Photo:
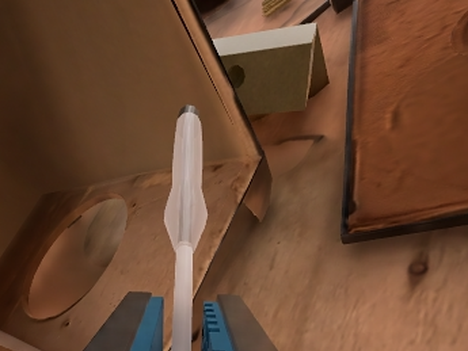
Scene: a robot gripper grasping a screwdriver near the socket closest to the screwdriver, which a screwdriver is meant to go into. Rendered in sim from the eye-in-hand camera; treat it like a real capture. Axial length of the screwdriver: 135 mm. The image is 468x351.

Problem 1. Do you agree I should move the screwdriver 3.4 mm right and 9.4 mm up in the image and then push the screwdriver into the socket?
No. That move goes the wrong way. Swing the screwdriver's rear end 15.4° left and 5.3° up in the image, pivoting on its leading end. Shift the screwdriver 3.4 mm right and 9.4 mm down in the image. Then push it straight in.
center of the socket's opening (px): (235, 77)
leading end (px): (188, 115)
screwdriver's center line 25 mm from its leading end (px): (187, 149)
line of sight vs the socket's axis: 17.9°
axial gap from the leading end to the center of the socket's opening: 86.8 mm
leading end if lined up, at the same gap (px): (195, 140)
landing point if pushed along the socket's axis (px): (231, 56)
